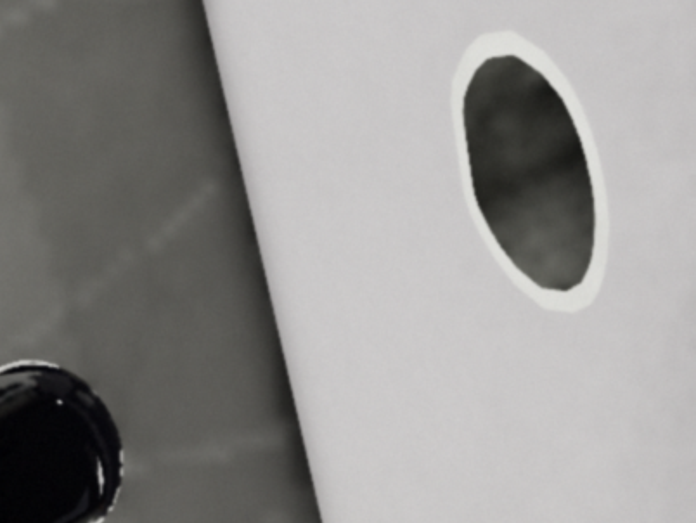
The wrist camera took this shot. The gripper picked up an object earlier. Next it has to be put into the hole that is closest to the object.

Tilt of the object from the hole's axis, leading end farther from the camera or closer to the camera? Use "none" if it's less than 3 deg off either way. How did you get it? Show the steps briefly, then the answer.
If it were straight, the object would be seen about 76° from end-on
It's seen about 86° from end-on
Its back end leans 86 - 76 = 10° farther from the camera, so its leading end points closer to the camera
Answer: Closer
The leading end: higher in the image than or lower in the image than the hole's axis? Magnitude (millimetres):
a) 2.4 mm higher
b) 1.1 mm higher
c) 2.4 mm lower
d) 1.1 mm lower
c
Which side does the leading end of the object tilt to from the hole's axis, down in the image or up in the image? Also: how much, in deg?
2 deg up
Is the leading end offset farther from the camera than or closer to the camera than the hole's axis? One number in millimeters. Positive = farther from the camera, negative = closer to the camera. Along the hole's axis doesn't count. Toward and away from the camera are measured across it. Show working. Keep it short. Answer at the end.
Leading end at (110, 416), hole at (527, 176)
Gap along the axis ≈ 34.5 mm
Pushed straight in, it lands at (559, 200)
Its miss has a component of 19.3 px closer to the camera
Scale that way ≈ 8.2 px/mm
Offset = 19.3 / 8.2 = 2.4 mm
Answer: -2.4
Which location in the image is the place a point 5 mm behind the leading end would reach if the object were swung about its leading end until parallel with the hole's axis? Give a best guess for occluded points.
(40, 450)
